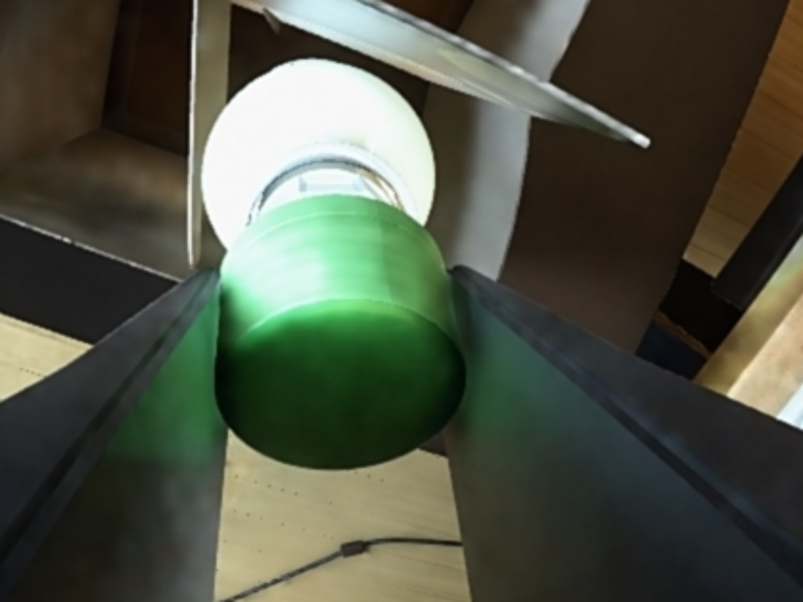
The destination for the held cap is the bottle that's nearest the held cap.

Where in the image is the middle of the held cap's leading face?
[332, 289]
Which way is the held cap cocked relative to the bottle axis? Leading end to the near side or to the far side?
near side
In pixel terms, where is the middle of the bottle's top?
[332, 271]
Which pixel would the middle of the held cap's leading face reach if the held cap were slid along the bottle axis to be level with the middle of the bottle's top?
[330, 277]
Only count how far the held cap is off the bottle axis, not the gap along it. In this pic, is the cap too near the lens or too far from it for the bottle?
Too far
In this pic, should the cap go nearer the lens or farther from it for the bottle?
Nearer
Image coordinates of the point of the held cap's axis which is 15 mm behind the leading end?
[341, 386]
